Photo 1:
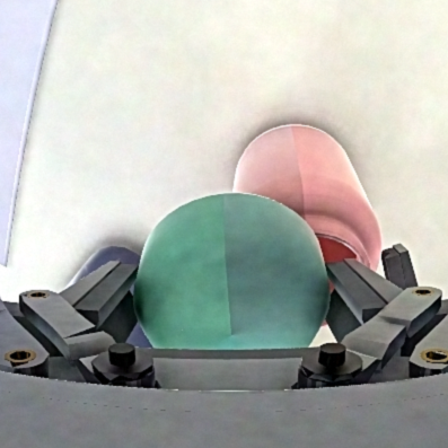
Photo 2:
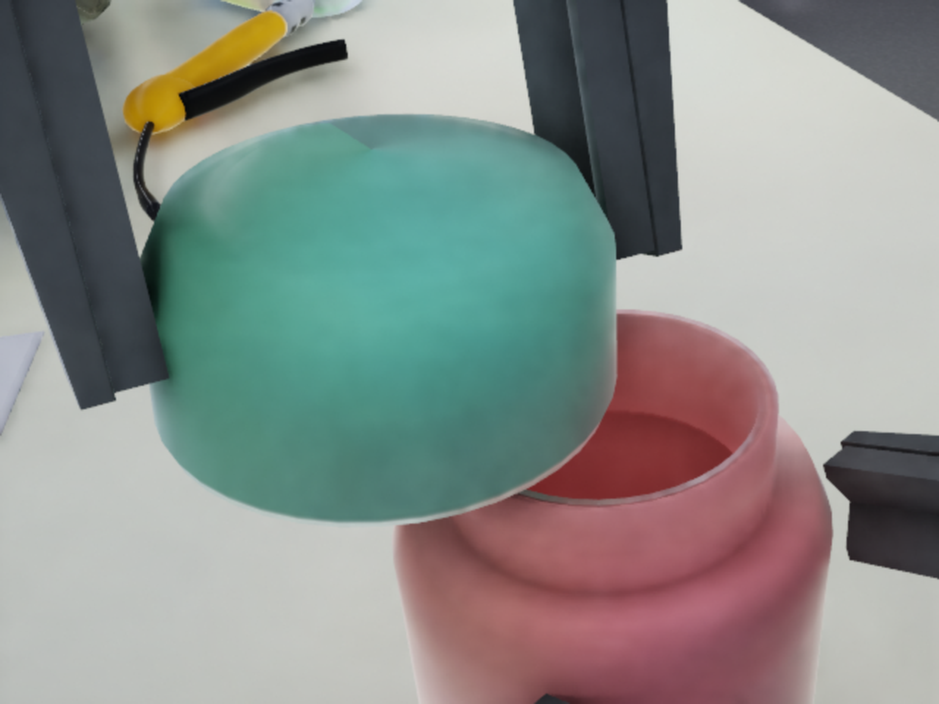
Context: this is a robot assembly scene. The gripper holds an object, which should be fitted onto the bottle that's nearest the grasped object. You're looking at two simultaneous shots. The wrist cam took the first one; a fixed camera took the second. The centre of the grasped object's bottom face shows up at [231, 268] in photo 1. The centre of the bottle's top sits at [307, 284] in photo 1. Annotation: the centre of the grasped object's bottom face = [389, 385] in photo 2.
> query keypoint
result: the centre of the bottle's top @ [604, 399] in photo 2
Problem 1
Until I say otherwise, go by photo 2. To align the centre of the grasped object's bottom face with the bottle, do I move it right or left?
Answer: Right
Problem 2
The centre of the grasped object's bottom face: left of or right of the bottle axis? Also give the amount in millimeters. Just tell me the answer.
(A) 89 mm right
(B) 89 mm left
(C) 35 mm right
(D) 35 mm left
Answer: D
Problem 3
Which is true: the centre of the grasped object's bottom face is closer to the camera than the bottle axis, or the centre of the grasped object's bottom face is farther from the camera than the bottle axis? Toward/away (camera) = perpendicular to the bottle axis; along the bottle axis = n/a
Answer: Closer
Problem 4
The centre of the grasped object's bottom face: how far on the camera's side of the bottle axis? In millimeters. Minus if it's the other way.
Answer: 1
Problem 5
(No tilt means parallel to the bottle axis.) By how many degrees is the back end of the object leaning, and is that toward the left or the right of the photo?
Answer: 4°, toward the right.
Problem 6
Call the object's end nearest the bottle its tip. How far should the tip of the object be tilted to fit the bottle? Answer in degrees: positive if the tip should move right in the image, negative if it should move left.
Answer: +4°
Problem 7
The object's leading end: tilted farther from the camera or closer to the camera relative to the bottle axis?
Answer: Closer
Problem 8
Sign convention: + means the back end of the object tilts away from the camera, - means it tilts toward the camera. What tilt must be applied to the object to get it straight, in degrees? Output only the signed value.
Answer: -2
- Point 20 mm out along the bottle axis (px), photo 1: [310, 313]
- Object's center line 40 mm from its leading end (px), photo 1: [231, 333]
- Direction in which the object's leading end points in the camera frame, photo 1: [0.09, -0.32, 0.94]
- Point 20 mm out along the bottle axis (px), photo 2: [601, 297]
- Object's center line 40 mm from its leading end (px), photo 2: [372, 154]
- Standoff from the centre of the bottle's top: 8 mm
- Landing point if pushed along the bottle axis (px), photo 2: [395, 423]
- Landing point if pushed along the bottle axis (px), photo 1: [233, 258]
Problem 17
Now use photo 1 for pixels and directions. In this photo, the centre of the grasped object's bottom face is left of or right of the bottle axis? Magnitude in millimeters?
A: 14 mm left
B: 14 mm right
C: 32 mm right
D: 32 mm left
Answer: D
